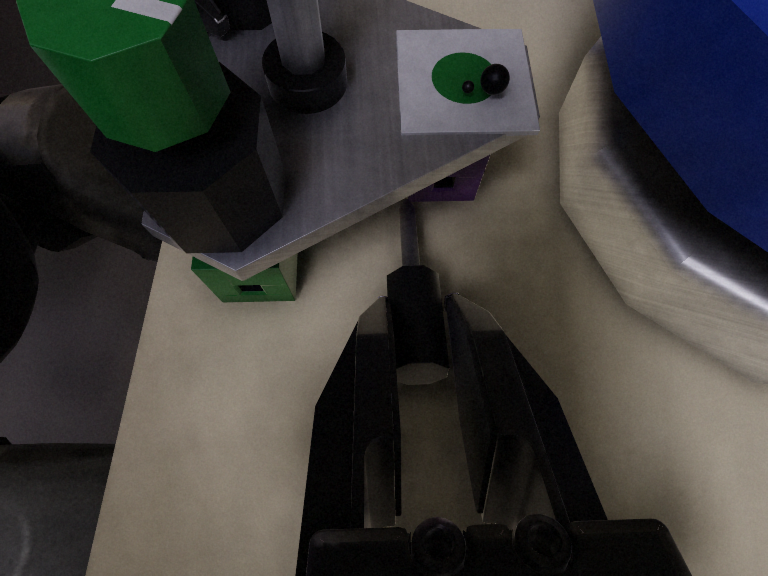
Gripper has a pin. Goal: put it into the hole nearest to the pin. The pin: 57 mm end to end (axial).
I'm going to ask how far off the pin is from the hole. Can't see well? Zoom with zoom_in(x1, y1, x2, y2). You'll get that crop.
zoom_in(340, 120, 510, 290)
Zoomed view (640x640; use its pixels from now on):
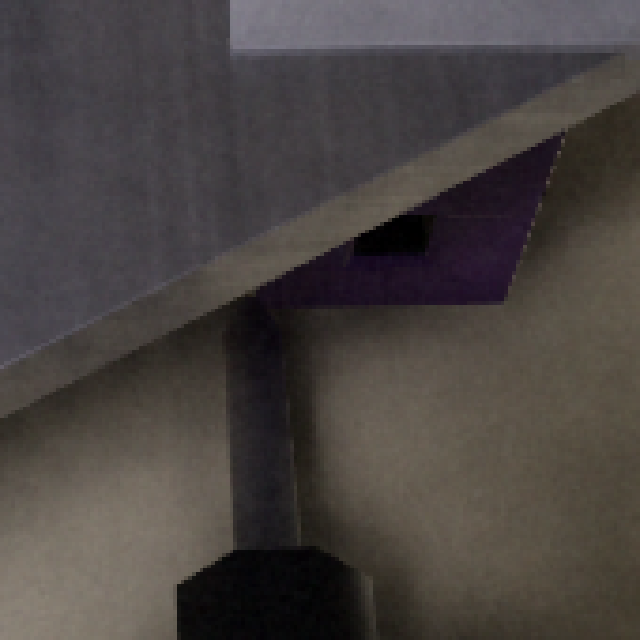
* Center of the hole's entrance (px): [394, 240]
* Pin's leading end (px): [248, 303]
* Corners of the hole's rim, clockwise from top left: [359, 218], [437, 216], [427, 260], [353, 262]
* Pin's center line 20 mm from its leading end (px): [264, 498]
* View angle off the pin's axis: 47°
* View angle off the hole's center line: 57°
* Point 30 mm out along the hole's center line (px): [421, 579]
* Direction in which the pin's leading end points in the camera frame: [-0.03, -0.84, 0.54]
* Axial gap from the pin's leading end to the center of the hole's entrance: 3.9 mm
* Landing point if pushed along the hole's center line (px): [246, 262]
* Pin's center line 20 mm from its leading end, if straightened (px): [258, 524]

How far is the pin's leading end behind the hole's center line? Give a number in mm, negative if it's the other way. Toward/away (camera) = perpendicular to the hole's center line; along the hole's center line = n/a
+1.4

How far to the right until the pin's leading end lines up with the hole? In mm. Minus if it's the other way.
+12.1

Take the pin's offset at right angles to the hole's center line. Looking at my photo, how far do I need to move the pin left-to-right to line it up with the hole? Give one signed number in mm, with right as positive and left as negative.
+12.1 mm

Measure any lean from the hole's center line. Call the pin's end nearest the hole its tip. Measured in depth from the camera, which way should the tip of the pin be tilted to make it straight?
Toward the camera

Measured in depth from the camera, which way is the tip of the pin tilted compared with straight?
Away from the camera

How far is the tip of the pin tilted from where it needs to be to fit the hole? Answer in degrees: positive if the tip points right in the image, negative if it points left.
-2°

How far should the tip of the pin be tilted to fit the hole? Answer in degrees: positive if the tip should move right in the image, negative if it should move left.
+2°
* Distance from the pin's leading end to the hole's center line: 12.2 mm
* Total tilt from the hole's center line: 11°
